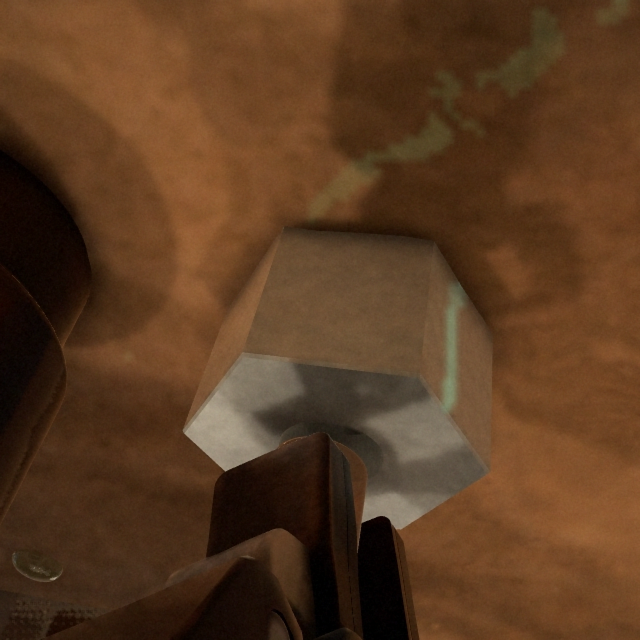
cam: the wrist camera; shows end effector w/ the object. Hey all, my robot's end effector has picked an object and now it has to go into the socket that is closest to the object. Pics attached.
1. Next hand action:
Swing the object's rear end 5.9° away from the camera, pivoting on its leading end. Move the object 2 mm right and 2 mm toward the camera. Then guide it straight in.

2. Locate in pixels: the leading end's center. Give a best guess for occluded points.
(319, 466)

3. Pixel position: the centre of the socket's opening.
(331, 453)

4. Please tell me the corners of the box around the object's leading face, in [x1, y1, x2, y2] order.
[272, 433, 368, 496]

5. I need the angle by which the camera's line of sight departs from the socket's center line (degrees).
56.9°

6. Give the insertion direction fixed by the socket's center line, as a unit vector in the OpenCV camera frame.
[0.17, -0.71, 0.68]

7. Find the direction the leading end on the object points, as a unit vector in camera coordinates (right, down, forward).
[0.18, -0.63, 0.75]

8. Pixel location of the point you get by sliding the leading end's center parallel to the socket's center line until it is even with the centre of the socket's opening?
(322, 456)
